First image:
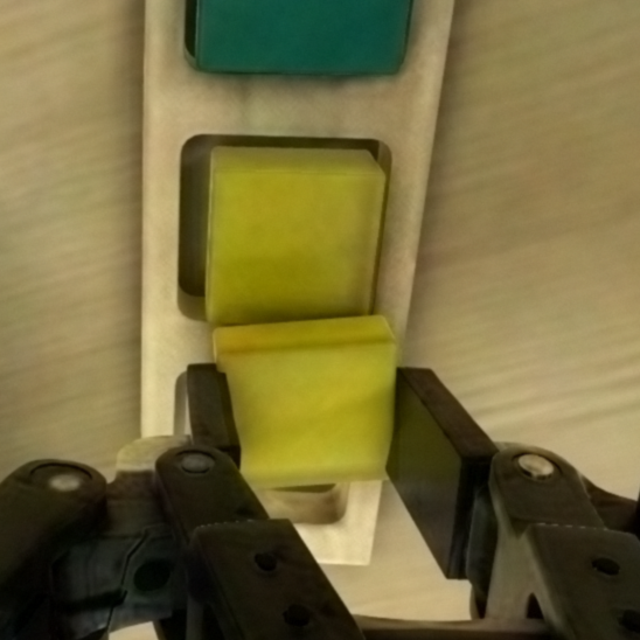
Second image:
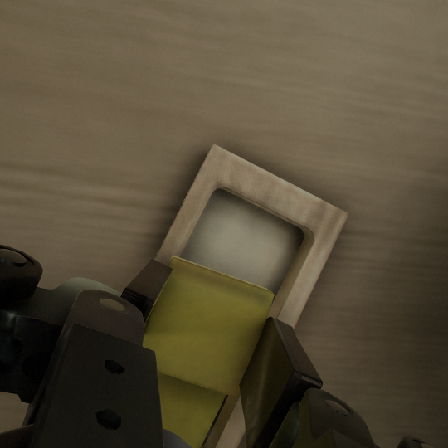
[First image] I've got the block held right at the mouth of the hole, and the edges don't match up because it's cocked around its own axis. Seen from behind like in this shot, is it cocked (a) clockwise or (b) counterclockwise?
b

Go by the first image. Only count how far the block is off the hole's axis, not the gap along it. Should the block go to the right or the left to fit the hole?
It should go to the left.

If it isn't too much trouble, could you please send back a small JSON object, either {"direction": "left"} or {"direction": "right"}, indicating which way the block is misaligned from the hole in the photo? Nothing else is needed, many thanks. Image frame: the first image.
{"direction": "right"}

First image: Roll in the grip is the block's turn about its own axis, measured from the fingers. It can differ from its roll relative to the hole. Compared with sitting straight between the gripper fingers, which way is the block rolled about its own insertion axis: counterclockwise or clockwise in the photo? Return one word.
counterclockwise

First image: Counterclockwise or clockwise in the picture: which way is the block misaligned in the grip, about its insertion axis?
counterclockwise

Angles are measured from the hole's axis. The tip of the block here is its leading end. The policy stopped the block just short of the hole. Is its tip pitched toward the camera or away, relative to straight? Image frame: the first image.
Its tip is pitched toward the camera.

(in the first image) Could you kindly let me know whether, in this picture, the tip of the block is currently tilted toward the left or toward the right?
The tip is tilted toward the left.

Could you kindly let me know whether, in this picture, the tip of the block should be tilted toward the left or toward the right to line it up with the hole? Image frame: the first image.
The tip should be tilted toward the right.

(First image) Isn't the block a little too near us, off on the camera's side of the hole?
Yes
